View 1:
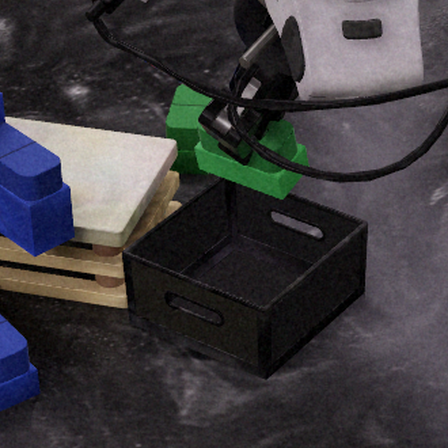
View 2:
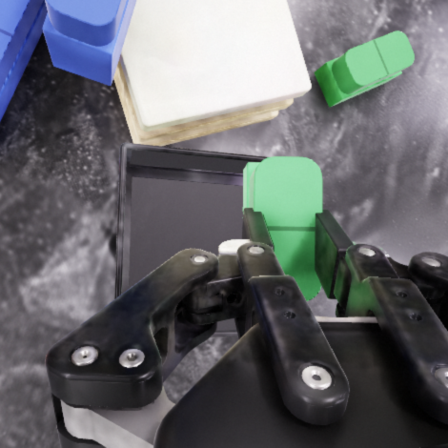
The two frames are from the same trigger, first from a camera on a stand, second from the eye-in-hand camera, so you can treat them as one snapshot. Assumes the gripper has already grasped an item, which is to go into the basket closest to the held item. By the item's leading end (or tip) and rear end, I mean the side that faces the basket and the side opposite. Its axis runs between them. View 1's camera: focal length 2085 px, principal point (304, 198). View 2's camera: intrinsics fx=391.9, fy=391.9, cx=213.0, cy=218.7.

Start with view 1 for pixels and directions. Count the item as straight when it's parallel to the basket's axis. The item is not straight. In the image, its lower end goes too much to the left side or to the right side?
right

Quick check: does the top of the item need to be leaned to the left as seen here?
No.

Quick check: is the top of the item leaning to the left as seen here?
Yes.

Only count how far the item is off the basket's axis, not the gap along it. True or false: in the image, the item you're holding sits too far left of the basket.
False

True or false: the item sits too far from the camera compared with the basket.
True

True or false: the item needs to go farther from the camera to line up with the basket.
False

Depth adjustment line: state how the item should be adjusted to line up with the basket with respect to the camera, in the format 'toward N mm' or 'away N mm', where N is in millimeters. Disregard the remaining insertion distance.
toward 20.5 mm

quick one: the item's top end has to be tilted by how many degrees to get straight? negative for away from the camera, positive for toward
-12°

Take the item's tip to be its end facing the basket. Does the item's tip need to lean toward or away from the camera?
It needs to lean toward the camera.

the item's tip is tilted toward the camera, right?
no
